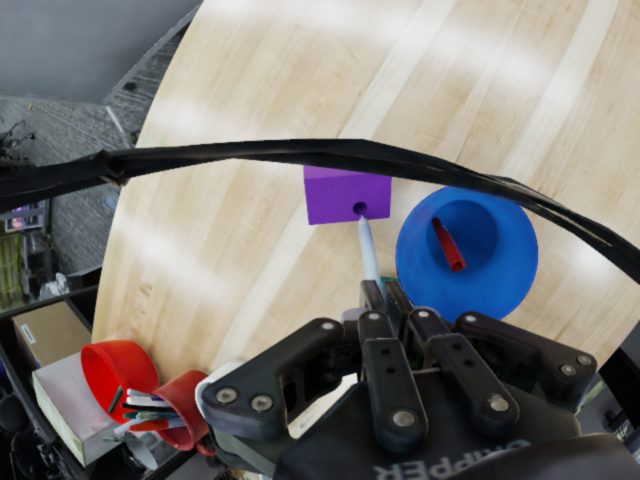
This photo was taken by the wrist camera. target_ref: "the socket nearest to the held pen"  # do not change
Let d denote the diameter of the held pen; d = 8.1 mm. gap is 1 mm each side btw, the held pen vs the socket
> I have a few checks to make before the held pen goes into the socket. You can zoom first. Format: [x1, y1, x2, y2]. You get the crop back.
[300, 190, 400, 290]
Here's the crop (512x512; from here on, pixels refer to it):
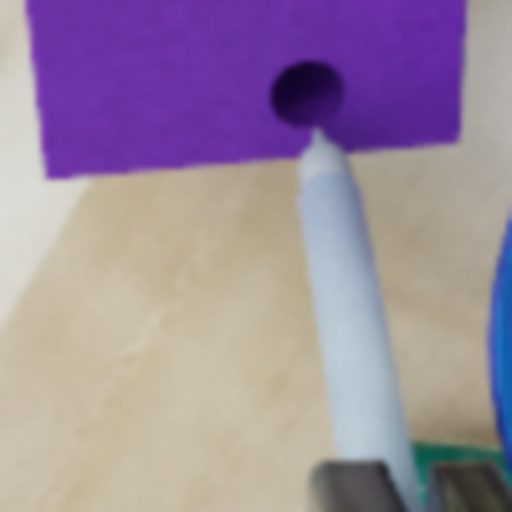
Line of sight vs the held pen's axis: 38 degrees
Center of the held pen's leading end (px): x=317, y=129
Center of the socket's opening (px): x=307, y=94
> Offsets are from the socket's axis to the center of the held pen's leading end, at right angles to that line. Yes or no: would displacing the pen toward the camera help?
Yes
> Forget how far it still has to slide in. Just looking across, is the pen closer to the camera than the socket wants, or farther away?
farther away
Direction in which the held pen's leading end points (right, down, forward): [-0.01, -0.67, 0.74]
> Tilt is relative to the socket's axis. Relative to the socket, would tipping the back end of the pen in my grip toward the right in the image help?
Yes
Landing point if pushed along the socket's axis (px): x=316, y=124
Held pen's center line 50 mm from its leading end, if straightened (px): x=391, y=374
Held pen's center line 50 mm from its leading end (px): x=366, y=407
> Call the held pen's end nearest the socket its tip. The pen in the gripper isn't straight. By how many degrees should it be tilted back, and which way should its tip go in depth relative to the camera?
5°, tip away from the camera
